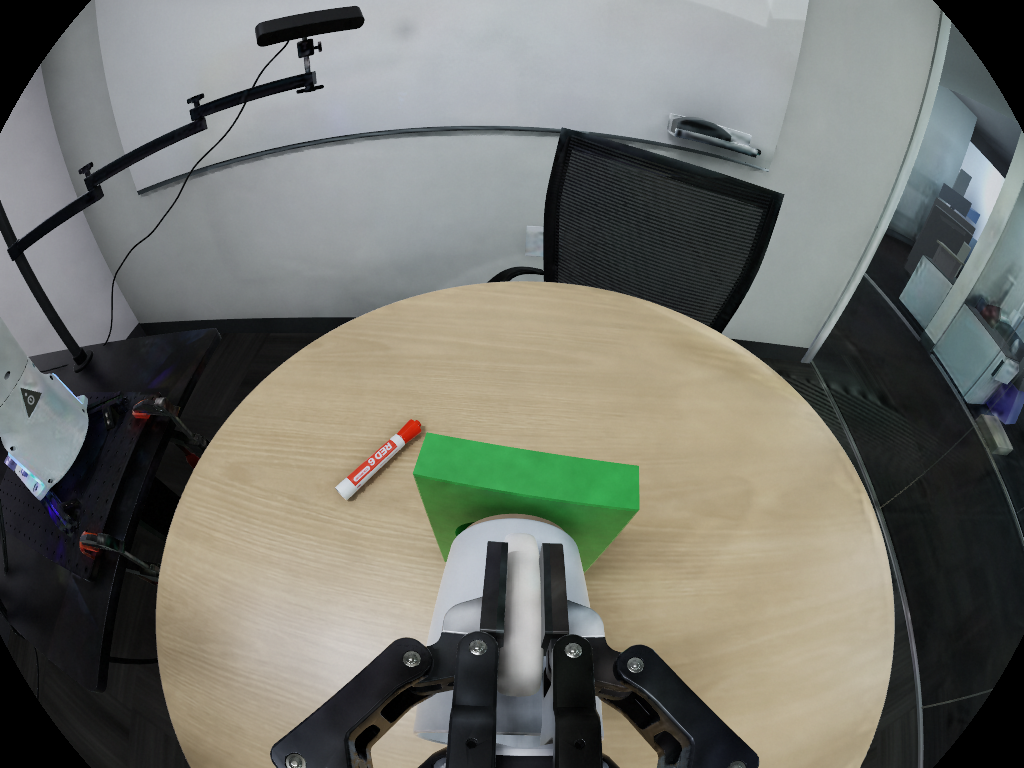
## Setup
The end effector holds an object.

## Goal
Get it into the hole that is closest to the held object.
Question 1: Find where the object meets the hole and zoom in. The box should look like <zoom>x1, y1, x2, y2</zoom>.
<zoom>320, 338, 750, 768</zoom>
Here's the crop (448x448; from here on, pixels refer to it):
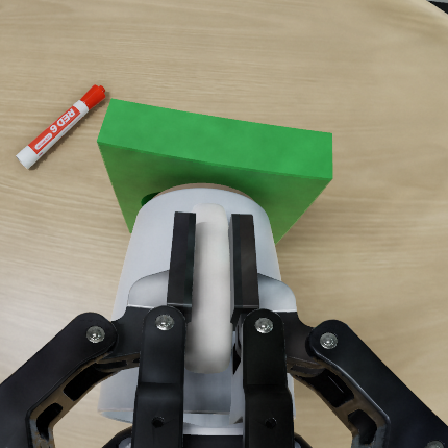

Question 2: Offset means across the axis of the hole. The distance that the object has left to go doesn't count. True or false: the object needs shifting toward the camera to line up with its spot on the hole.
False

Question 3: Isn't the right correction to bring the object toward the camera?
No

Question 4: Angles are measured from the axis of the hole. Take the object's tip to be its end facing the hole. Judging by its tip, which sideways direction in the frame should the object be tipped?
Right

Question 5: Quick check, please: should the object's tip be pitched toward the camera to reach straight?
Yes

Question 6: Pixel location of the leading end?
(202, 218)

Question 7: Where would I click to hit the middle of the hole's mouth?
(200, 214)

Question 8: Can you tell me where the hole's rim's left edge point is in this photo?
(140, 203)

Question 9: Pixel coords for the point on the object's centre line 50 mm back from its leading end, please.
(200, 291)

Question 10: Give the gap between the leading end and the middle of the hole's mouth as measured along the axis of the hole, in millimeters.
12.2 mm

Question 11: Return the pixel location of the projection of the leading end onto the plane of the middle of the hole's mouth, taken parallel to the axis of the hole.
(206, 200)

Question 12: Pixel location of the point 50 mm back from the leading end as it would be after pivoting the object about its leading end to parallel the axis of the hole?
(189, 297)
